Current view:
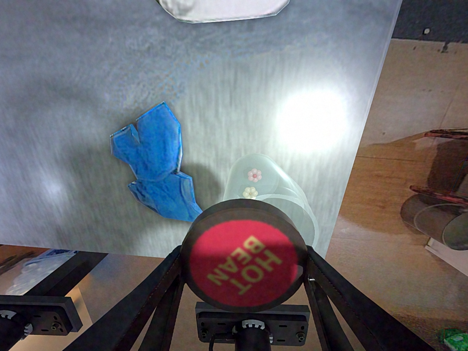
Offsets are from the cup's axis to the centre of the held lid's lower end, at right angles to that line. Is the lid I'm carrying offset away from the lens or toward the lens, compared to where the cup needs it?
It's offset away from the lens.

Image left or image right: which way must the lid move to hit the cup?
Image right

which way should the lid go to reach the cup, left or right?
right

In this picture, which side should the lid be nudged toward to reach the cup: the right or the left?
It should be nudged toward the right.
